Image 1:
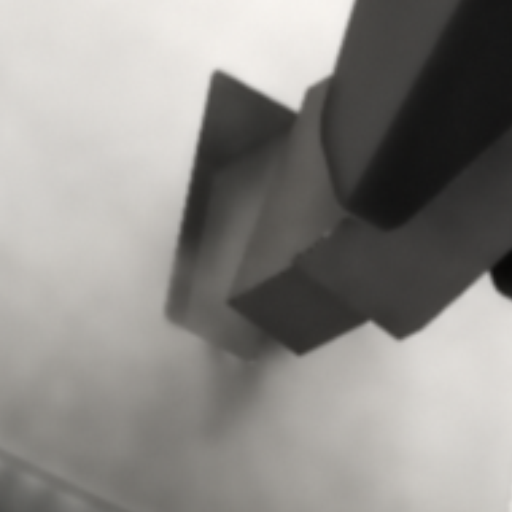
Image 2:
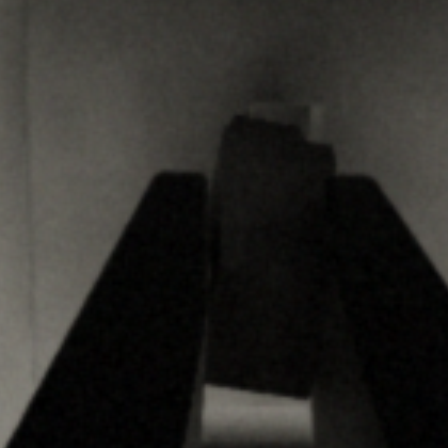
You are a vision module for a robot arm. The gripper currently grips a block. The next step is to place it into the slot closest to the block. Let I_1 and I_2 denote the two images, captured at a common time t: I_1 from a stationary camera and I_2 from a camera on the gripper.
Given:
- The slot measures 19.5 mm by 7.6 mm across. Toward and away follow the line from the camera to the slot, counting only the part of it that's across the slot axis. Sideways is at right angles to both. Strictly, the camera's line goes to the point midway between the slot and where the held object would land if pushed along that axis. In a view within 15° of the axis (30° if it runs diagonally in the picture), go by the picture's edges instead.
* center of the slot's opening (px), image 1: (235, 215)
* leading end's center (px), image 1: (304, 220)
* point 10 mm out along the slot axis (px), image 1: (325, 163)
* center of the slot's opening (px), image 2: (281, 197)
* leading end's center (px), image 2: (246, 209)
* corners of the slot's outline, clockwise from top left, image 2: (248, 102), (326, 105), (311, 285), (239, 284)
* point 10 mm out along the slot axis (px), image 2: (290, 237)
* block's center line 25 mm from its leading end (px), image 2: (264, 331)
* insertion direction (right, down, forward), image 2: [-0.03, -0.30, 0.95]
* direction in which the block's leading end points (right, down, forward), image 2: [-0.03, -0.28, 0.96]
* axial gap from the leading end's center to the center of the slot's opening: 3 mm
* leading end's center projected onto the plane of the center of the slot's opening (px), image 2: (245, 199)
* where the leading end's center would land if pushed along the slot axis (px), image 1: (279, 234)

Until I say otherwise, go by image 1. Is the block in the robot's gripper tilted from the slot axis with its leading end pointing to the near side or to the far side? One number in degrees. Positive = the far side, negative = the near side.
1

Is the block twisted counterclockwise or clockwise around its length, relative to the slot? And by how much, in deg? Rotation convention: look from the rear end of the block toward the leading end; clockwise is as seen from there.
clockwise, 9°

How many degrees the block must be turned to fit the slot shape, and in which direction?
9° counterclockwise

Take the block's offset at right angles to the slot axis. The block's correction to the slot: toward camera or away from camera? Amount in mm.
Toward camera, 3 mm.

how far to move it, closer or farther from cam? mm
closer, 3 mm

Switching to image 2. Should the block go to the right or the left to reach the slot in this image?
The right

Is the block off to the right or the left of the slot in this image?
The left
